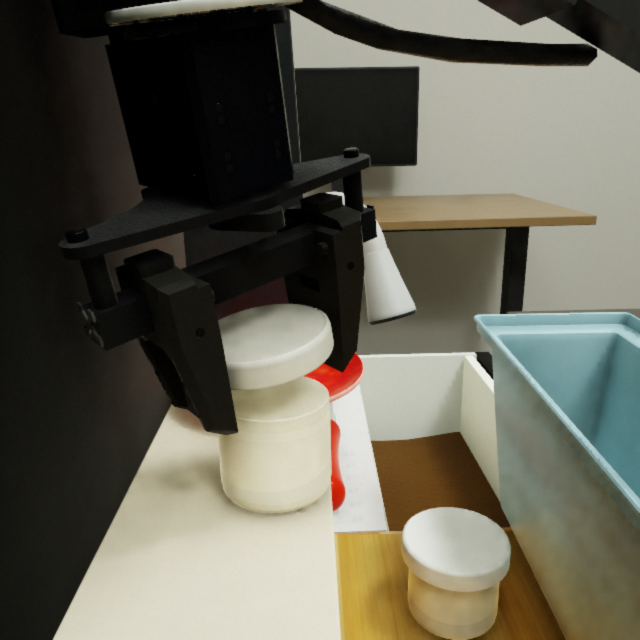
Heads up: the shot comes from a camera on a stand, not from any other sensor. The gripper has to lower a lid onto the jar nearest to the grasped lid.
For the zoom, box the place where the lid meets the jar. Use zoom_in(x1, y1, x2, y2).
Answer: zoom_in(130, 260, 380, 510)
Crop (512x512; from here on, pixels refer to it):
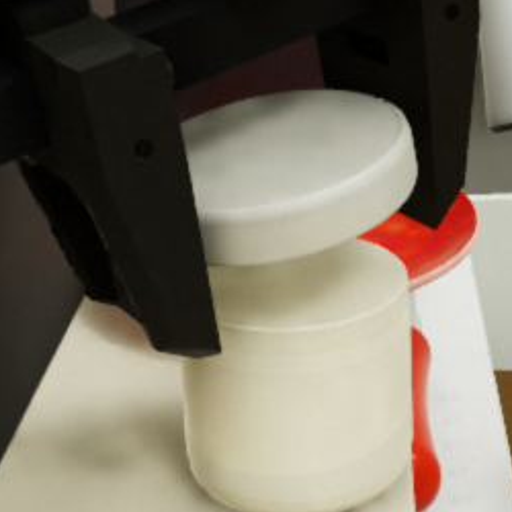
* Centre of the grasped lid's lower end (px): [278, 193]
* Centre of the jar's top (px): [292, 276]
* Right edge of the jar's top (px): [408, 269]
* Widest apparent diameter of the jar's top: 233 px
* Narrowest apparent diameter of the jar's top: 95 px
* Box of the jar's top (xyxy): [175, 232, 407, 328]
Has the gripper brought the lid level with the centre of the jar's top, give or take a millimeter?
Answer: No
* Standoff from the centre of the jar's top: 18 mm
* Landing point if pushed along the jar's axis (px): [283, 296]
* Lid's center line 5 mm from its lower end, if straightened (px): [277, 163]
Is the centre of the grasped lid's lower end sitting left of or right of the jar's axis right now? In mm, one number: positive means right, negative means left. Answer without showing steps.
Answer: -2
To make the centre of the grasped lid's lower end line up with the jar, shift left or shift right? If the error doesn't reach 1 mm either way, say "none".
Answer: Right
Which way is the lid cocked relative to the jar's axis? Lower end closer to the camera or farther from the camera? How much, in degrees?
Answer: Farther, 6 degrees
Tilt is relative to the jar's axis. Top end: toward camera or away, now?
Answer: toward
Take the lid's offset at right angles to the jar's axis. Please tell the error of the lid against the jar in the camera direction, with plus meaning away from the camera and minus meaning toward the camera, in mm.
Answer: -8 mm
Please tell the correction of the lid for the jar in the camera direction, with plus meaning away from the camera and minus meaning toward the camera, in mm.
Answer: +8 mm
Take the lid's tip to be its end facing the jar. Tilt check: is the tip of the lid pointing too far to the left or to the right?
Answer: right
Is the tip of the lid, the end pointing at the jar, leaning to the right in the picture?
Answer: Yes
